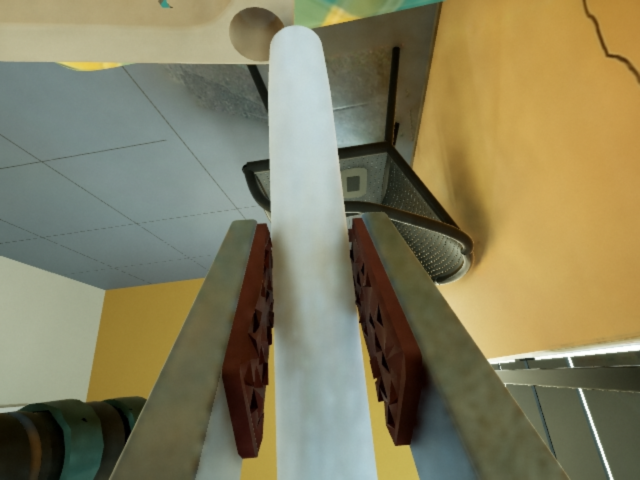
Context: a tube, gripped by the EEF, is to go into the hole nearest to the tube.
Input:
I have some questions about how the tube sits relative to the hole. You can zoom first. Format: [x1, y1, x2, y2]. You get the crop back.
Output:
[130, 0, 420, 290]
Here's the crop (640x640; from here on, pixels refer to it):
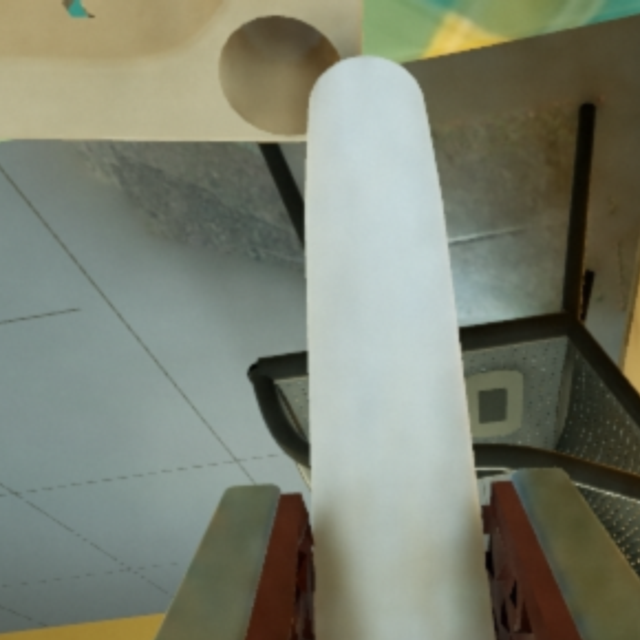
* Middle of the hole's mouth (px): (282, 79)
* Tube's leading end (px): (366, 108)
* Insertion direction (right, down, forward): [-0.08, -0.92, 0.39]
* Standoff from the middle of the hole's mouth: 3.7 mm
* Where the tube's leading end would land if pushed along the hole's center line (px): (365, 89)
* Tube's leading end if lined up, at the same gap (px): (283, 99)
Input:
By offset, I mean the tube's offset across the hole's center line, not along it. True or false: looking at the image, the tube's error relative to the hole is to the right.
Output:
True
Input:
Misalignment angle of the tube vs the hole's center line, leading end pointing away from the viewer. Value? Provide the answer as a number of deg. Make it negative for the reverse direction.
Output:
-2
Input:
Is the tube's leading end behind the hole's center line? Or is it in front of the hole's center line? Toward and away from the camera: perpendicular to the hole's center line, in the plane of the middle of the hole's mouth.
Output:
Behind
